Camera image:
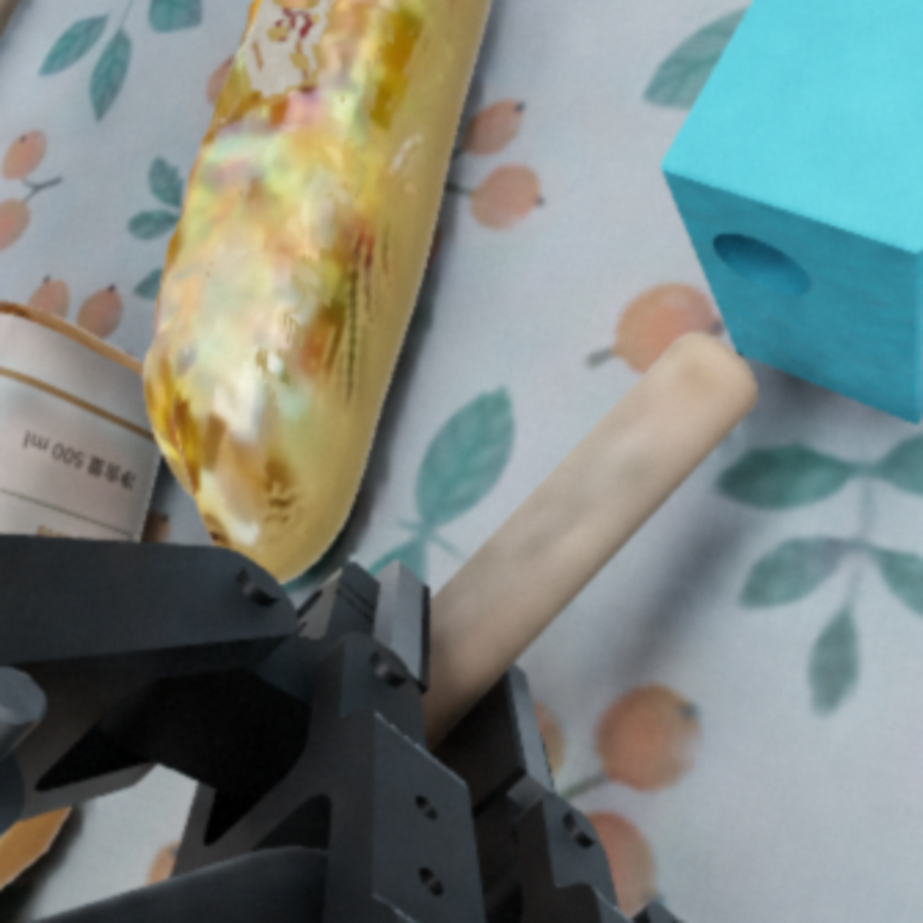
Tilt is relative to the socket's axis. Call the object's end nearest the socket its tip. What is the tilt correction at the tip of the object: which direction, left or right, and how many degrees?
Left, 14°
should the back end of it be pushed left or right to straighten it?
right
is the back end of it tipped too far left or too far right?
left
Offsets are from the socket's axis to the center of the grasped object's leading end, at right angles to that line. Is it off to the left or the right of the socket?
right
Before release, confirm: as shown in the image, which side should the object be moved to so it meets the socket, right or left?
Left
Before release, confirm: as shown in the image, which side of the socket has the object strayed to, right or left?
Right
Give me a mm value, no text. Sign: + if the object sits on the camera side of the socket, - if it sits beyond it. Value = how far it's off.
4.4
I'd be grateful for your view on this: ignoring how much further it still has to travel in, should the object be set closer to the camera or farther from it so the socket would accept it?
farther
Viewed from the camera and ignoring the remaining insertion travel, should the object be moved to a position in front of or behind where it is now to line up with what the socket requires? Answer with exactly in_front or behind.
behind
